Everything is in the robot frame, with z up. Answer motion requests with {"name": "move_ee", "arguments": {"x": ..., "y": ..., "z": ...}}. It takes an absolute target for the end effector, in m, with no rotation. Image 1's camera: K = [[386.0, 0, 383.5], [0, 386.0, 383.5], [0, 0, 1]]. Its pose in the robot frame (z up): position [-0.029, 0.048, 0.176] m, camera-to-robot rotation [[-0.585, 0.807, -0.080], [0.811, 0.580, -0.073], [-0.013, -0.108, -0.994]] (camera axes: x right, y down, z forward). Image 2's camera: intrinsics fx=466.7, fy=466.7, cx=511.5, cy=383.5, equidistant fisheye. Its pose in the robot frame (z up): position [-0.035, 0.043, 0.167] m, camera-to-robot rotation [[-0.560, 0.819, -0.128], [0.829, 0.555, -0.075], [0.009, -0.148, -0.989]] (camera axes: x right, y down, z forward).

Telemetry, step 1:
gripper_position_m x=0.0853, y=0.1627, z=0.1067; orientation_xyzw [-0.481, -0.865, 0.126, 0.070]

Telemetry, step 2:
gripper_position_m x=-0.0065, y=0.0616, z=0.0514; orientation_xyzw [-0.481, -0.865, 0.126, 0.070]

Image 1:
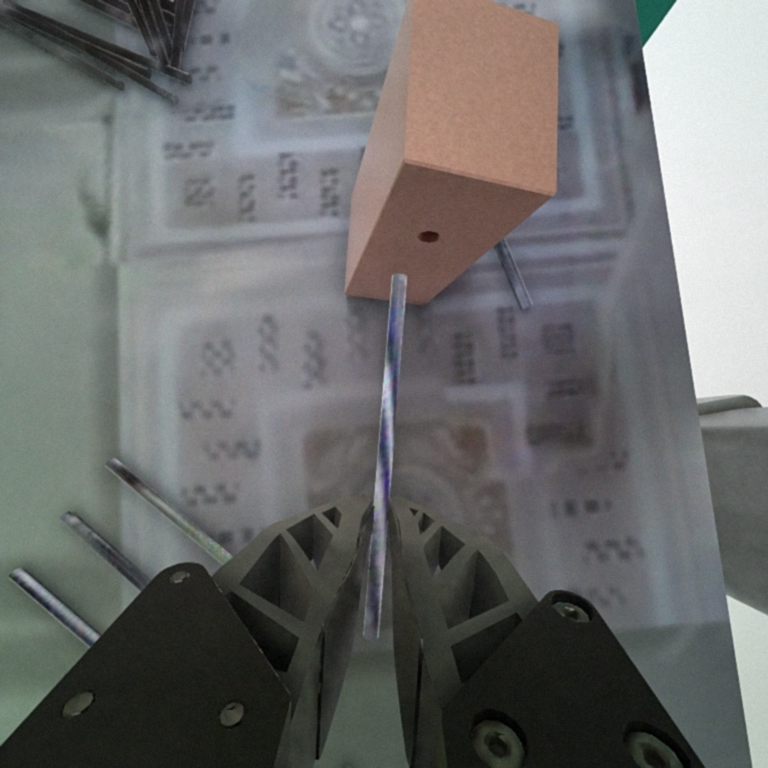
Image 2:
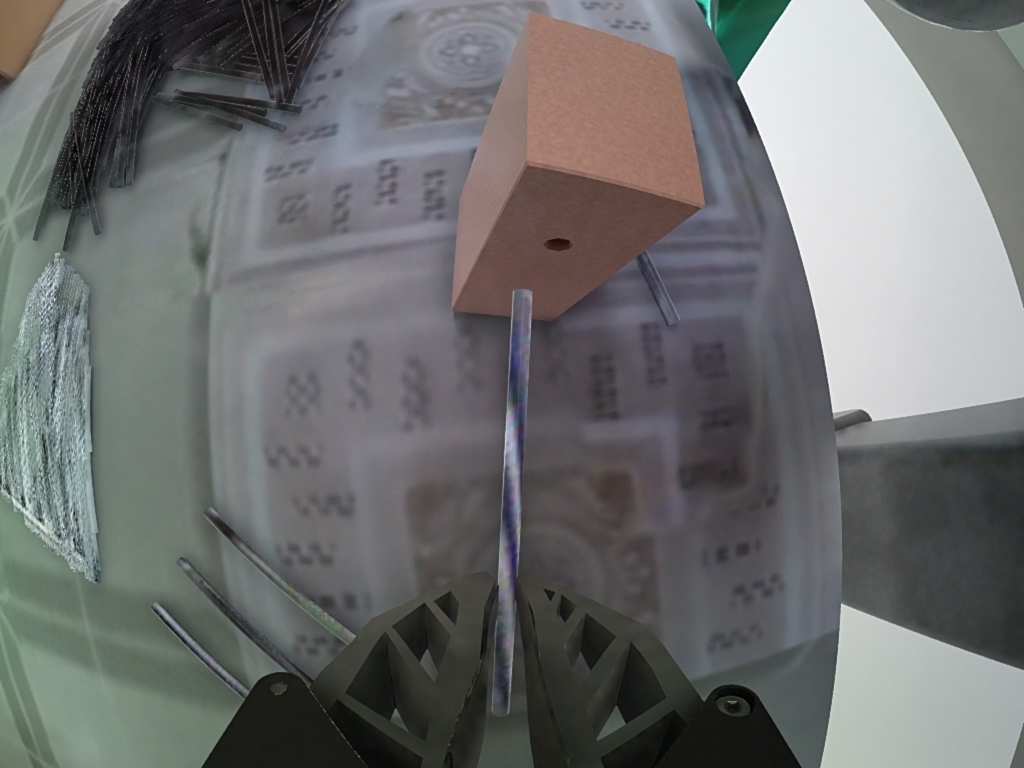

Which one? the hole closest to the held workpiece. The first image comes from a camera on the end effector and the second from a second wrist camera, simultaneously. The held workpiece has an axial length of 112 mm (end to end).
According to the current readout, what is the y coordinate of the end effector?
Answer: 0.0616 m

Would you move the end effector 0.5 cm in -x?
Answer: {"name": "move_ee", "arguments": {"x": -0.0115, "y": 0.0616, "z": 0.0514}}
